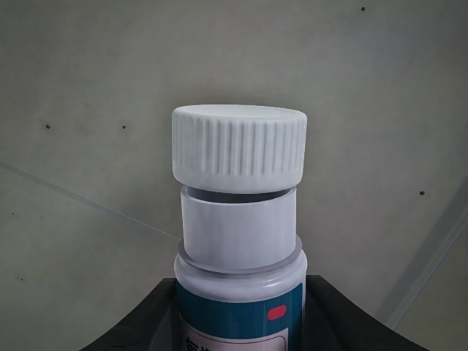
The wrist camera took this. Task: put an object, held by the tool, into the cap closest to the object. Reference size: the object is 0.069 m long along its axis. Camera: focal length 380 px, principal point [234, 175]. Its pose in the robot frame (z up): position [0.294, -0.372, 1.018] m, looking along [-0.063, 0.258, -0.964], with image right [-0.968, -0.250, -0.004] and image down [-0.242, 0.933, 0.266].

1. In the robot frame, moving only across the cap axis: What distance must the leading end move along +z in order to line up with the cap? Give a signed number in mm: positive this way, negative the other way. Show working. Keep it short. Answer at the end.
Move right ≈ -0.4 mm, along [-0.98, -0.22, 0.02]
Move to the far side ≈ 5.1 mm, along [-0.02, 0.00, -1.00]
z: -0.4 × 0.02 + 5.1 × -1.0 = -5.1 mm
=> -5.1
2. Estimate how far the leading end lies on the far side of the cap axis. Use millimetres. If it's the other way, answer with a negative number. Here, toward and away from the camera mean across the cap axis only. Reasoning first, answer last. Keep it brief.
Leading end at [238, 186], cap at [237, 174]
Gap along the axis ≈ 2.0 mm
Pushed straight in, it lands at [238, 179]
Its miss has a component of 5.0 px to the near side
Scale that way ≈ 0.98 px/mm
Offset = 5.0 / 0.98 = 5.1 mm
=> -5.1
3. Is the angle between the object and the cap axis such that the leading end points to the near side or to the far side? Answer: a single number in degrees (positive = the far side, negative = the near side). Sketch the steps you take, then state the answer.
Leading end at [238, 186]
50 mm back along its center line: [242, 344]
If it were straight, that would be at [232, 343]
The difference has a component of 1.2 px to the near side
At about 2.28 px/mm, that's 1.2 / 2.28 = 0.5 mm
Its back end leans asin(0.5 / 50) = 1° that way, so its leading end points to the far side
=> 1
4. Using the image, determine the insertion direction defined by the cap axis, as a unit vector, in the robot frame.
[0.22, -0.98, 0.00]
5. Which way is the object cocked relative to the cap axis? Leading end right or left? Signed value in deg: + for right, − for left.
-4
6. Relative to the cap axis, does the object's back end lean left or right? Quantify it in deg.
right, 4°
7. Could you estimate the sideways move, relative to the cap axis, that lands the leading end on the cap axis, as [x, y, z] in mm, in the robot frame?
[0.3, 0.1, -5.1]
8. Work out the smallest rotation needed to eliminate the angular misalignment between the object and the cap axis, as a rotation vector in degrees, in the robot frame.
[-1, 0, -4]
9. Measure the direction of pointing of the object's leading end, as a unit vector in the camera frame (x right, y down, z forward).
[-0.03, -0.97, -0.25]
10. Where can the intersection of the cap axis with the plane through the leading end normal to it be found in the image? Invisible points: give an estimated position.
[237, 181]
